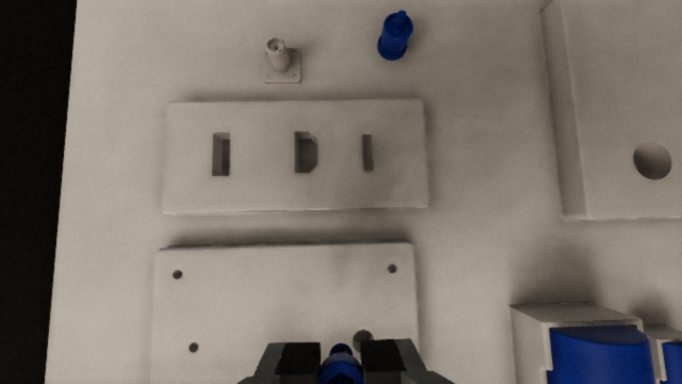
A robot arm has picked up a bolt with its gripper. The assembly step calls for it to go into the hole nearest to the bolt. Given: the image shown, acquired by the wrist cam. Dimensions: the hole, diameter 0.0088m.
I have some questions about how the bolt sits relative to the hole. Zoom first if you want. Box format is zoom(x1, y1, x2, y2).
zoom(280, 264, 400, 384)
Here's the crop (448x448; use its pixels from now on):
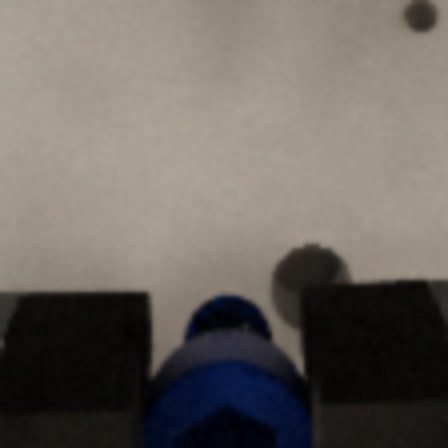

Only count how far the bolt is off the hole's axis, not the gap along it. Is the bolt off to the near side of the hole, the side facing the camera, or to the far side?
near

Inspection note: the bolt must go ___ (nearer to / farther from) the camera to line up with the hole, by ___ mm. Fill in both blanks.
Farther from, 4.0 mm

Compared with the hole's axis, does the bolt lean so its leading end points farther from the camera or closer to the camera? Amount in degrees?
Farther, 9°

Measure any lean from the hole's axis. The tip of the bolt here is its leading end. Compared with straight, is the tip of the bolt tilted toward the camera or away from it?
The tip is tilted 9° away from the camera.

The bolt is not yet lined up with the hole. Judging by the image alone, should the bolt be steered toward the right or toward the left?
Toward the right
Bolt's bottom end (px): [228, 342]
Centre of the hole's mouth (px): [312, 288]
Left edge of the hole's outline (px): [272, 295]
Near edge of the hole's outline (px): [306, 246]
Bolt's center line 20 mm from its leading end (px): [228, 424]
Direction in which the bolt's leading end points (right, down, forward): [0.00, 0.27, 0.96]
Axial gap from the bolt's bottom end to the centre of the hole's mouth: 17.6 mm
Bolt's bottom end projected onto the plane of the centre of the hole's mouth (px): [224, 264]
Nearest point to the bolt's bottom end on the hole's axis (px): [331, 371]
